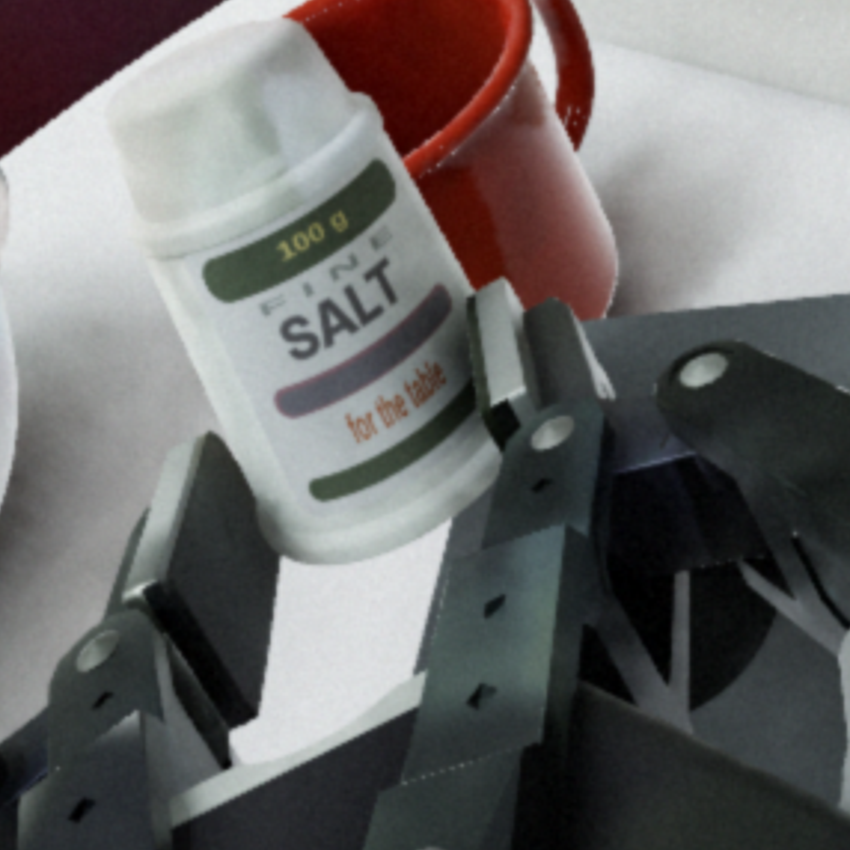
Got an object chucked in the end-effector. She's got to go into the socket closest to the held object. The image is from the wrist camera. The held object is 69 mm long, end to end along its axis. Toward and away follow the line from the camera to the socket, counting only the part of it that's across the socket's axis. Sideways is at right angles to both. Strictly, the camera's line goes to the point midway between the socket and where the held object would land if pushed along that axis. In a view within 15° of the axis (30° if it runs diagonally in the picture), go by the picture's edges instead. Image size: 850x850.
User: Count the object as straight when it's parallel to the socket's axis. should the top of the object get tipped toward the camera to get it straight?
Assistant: yes

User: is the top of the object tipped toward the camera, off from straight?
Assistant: no

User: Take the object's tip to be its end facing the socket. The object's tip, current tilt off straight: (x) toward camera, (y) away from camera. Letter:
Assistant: x

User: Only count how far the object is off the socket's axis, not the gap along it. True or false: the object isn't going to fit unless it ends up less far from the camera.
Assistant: True

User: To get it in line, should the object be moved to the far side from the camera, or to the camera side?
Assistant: To the camera side, 13.8 mm.

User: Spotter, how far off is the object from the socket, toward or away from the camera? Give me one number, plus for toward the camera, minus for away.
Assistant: -13.8 mm

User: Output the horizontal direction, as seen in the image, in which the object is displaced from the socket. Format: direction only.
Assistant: left

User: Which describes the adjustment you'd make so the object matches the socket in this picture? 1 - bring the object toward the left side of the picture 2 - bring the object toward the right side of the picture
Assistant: 2

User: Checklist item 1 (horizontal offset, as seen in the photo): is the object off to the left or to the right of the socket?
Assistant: Left
